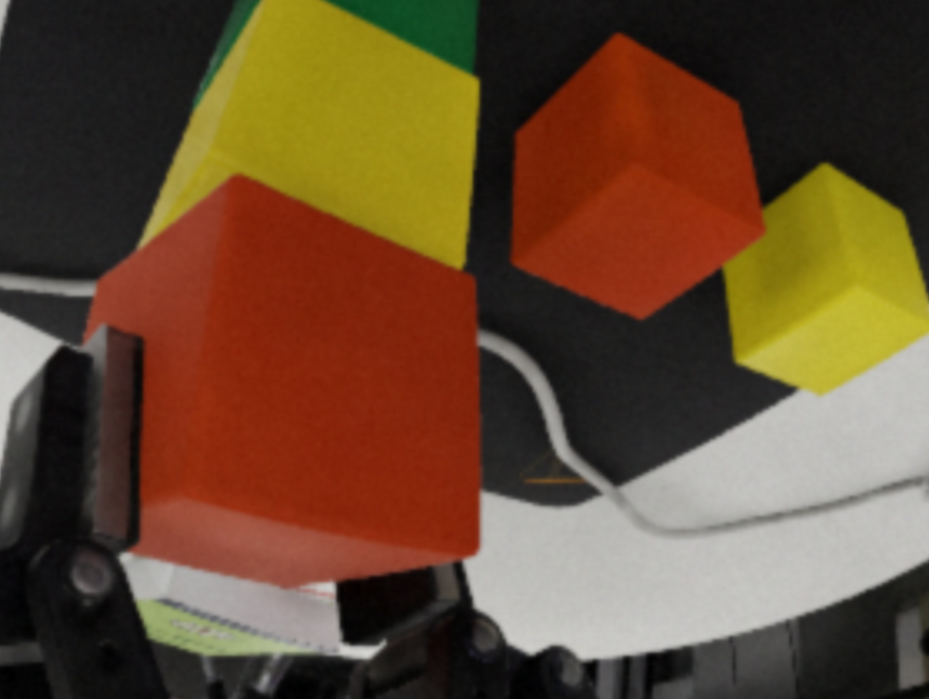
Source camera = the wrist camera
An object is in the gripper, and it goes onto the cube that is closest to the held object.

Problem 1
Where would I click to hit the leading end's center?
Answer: (279, 280)

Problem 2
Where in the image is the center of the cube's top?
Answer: (281, 279)

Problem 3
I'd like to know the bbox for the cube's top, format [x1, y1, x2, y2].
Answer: [123, 154, 468, 371]

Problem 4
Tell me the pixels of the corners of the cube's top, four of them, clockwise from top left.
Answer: (208, 154), (468, 269), (336, 371), (123, 281)

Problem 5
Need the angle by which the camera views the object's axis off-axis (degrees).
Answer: 62

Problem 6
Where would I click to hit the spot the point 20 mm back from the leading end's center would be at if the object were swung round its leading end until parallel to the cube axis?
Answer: (252, 376)

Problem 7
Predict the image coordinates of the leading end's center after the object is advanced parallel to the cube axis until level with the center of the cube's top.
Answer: (284, 260)

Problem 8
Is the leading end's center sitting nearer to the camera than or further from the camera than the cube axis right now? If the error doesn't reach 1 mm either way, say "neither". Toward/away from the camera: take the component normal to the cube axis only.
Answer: nearer

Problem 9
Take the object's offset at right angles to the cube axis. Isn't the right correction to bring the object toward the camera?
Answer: No

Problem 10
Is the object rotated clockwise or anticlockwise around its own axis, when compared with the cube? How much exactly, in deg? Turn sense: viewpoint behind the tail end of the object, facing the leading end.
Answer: 11° clockwise

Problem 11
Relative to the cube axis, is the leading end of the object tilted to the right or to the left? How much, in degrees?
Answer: 8° left

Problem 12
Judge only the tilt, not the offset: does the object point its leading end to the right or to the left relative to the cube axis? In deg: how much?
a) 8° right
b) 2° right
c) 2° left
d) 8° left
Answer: d

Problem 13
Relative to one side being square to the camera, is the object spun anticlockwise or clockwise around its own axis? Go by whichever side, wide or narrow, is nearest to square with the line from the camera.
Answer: clockwise

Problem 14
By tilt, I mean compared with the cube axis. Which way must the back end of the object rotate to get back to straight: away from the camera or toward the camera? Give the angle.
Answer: Toward the camera, 4°
